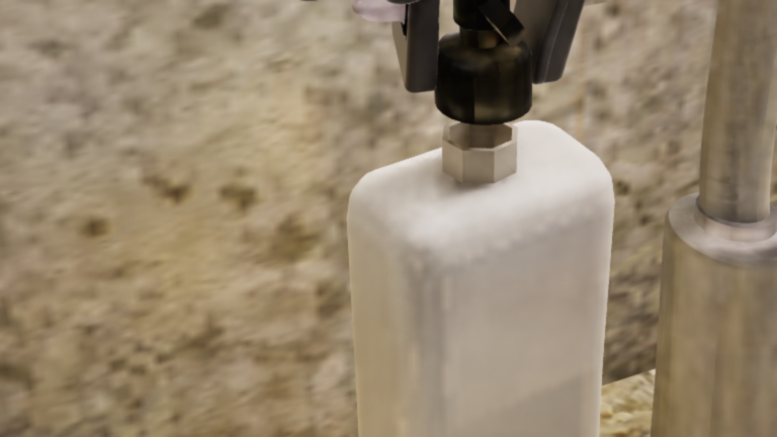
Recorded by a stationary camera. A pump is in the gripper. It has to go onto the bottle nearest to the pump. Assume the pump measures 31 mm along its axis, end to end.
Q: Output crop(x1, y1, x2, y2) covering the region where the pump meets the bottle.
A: crop(350, 0, 620, 270)
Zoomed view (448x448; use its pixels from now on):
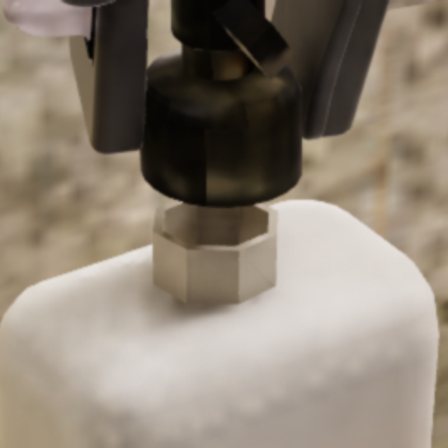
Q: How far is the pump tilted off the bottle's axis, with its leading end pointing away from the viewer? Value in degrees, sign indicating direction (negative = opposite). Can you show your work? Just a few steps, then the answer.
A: If it were straight, the pump would be seen about 64° from end-on
It's seen about 66° from end-on
Its back end leans 66 - 64 = 2° away from the viewer, so its leading end points toward the viewer
Final answer: -2
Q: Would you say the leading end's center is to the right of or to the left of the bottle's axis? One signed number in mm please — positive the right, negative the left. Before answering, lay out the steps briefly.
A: Leading end at (221, 171), bottle at (215, 221)
Gap along the axis ≈ 9.2 mm
Pushed straight on, it lands at (220, 226)
Its miss has a component of 4.7 px to the right
Scale that way ≈ 6.7 px/mm
Offset = 4.7 / 6.7 = 0.7 mm
Final answer: +0.7
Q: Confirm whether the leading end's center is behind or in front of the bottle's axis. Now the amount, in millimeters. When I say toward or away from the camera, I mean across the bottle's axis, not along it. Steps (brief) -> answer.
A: Leading end at (221, 171), bottle at (215, 221)
Gap along the axis ≈ 9.2 mm
Pushed straight on, it lands at (220, 226)
Its miss has a component of 5.4 px toward the viewer
Scale that way ≈ 3.08 px/mm
Offset = 5.4 / 3.08 = 1.8 mm
Final answer: 1.8 mm in front
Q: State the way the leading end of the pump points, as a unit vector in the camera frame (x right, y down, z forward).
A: [0.04, 0.87, 0.48]
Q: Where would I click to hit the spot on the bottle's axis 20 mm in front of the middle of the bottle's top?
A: (216, 98)
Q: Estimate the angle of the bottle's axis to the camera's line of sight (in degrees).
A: 63
